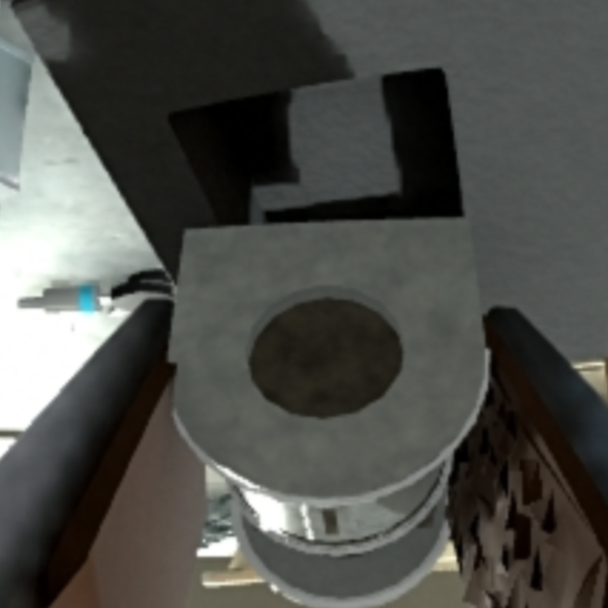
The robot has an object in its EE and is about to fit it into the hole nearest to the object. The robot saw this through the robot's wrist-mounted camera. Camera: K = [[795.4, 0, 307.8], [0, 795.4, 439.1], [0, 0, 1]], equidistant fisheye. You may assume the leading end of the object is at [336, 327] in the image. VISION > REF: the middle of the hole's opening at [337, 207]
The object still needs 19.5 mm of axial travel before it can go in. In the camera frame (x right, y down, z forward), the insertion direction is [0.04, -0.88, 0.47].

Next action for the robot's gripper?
Roll the object 9° anticlockwise, as seen from its rear end. Then guide it straight in.

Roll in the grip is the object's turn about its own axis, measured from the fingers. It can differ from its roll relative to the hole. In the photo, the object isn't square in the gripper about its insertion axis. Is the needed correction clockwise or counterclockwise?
Clockwise

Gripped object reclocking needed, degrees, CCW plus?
-5°

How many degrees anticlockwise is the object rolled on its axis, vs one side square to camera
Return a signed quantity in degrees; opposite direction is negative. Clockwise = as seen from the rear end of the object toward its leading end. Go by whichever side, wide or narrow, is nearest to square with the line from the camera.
3
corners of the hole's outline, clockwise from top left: [164, 113], [444, 66], [473, 288], [260, 312]
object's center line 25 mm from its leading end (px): [336, 529]
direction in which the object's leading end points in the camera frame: [0.02, -0.89, 0.45]
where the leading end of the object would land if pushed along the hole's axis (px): [338, 208]
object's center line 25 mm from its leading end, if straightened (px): [331, 528]
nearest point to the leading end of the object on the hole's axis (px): [334, 326]
